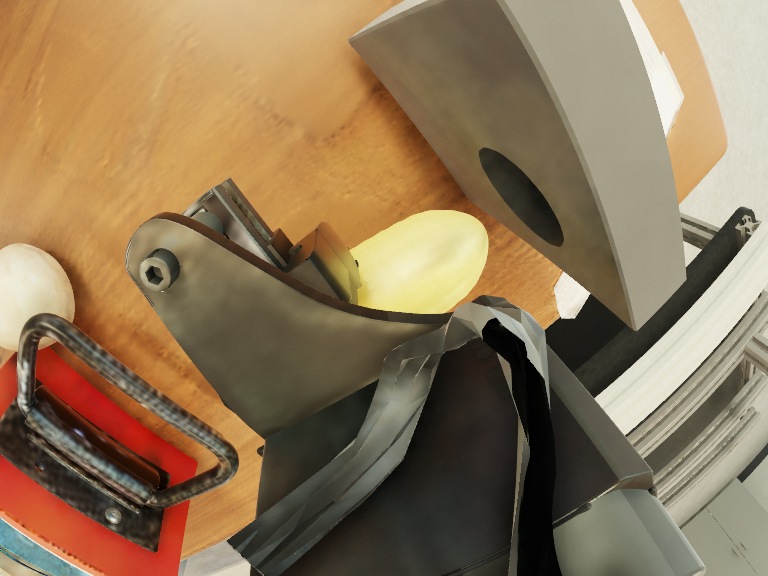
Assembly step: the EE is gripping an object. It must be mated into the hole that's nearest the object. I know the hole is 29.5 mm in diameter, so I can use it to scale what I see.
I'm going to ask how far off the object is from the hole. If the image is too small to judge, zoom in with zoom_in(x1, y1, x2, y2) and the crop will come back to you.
zoom_in(310, 50, 670, 410)
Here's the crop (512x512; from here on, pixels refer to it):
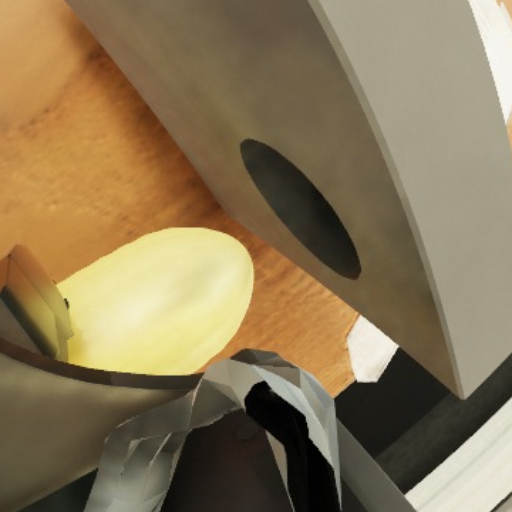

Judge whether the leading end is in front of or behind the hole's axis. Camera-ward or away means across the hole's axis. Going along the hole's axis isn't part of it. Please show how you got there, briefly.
Leading end at (246, 250), hole at (299, 210)
Gap along the axis ≈ 9.1 mm
Pushed straight in, it lands at (281, 220)
Its miss has a component of 20.4 px away from the viewer
Scale that way ≈ 1.37 px/mm
Offset = 20.4 / 1.37 = 14.9 mm
Answer: Behind

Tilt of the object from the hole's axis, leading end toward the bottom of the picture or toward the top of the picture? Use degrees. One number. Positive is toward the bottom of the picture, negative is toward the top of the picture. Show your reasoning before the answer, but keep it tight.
Leading end at (246, 250)
30 mm back along its center line: (118, 336)
If it were straight, that would be at (127, 350)
The difference has a component of 16.7 px toward the top of the picture
At about 5.13 px/mm, that's 16.7 / 5.13 = 3.3 mm
Its back end leans asin(3.3 / 30) = 6° that way, so its leading end points toward the bottom of the picture
Answer: 6

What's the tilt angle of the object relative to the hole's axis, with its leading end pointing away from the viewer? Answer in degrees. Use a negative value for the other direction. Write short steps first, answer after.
If it were straight, the object would be seen about 81° from end-on
It's seen about 84° from end-on
Its back end leans 84 - 81 = 3° away from the viewer, so its leading end points toward the viewer
Answer: -3
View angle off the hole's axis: 74 degrees
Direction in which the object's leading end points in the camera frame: [0.81, -0.55, -0.20]
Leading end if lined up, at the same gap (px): (259, 244)
